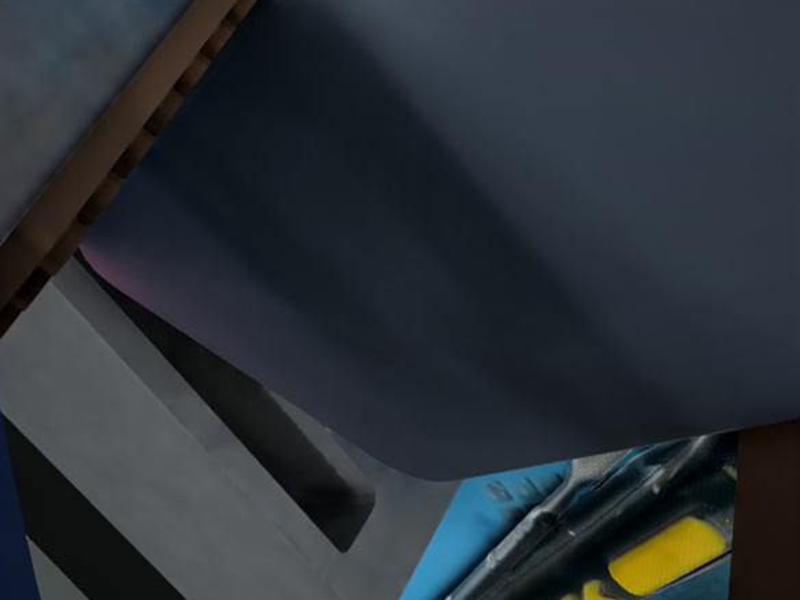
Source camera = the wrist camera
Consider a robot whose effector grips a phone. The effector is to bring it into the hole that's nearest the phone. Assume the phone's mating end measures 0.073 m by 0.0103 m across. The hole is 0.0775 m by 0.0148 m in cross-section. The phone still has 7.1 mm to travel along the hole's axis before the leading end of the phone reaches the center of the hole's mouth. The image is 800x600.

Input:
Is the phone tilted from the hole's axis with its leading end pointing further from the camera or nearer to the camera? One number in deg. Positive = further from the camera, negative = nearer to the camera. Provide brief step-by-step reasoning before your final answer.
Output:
Leading end at (264, 355)
50 mm back along its center line: (424, 271)
If it were straight, that would be at (485, 275)
The difference has a component of 49.3 px nearer to the camera
At about 5.03 px/mm, that's 49.3 / 5.03 = 9.8 mm
Its back end leans asin(9.8 / 50) = 11° that way, so its leading end points further from the camera
So: 11
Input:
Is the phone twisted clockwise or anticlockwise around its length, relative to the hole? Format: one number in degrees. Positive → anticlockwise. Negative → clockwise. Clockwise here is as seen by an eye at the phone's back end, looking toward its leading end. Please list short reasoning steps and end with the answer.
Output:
Across its leading end, its midline runs from (105, 249) to (407, 451)
Matched to the hole, that would run from (129, 220) to (390, 482)
So it's rolled about 12° anticlockwise
So: 12
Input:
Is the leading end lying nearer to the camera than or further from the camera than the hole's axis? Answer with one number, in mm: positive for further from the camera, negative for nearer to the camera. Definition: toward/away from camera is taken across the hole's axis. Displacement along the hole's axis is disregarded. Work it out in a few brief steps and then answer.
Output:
Leading end at (264, 355), hole at (227, 371)
Gap along the axis ≈ 7.1 mm
Pushed straight in, it lands at (240, 364)
Its miss has a component of 14.1 px further from the camera
Scale that way ≈ 4.75 px/mm
Offset = 14.1 / 4.75 = 3.0 mm
So: 3.0
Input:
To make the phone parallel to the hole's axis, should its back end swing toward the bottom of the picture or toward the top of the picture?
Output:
down
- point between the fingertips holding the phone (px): (608, 95)
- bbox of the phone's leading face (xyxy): [88, 225, 417, 476]
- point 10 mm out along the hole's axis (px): (261, 359)
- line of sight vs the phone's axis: 27 deg
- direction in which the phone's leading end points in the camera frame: [-0.48, 0.27, 0.83]
